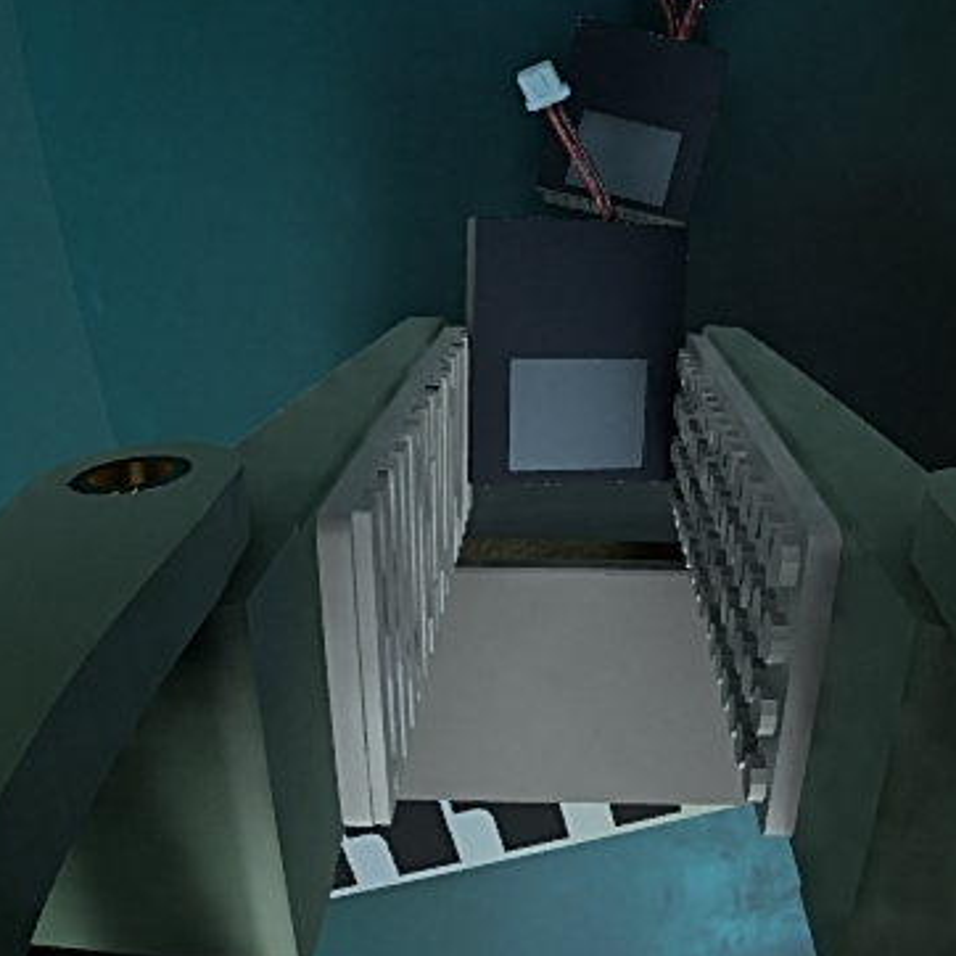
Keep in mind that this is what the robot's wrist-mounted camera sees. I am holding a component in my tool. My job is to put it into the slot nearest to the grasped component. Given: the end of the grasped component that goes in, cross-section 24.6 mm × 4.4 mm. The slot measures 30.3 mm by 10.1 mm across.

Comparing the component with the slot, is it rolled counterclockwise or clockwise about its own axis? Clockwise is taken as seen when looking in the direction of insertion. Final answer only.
counterclockwise
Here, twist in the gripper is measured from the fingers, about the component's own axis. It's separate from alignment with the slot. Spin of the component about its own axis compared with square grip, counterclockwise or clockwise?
counterclockwise
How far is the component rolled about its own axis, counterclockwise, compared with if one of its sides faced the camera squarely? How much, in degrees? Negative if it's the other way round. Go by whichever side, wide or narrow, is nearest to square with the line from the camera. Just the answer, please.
17
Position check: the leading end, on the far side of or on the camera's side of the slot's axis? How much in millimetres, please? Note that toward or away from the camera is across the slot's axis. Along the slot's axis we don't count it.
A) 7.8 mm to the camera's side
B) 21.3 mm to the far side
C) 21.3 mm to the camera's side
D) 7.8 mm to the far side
A
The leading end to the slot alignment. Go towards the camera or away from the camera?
away
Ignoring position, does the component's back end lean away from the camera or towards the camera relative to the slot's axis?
towards
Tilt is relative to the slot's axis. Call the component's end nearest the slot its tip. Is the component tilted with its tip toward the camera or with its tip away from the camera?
It's tilted 2° with its tip away from the camera.
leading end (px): (571, 480)
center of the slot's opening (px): (573, 549)
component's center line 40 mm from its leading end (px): (582, 138)
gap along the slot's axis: 10.3 mm
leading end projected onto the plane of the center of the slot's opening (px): (569, 564)
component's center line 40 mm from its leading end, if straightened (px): (576, 139)
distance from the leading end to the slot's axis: 7.8 mm
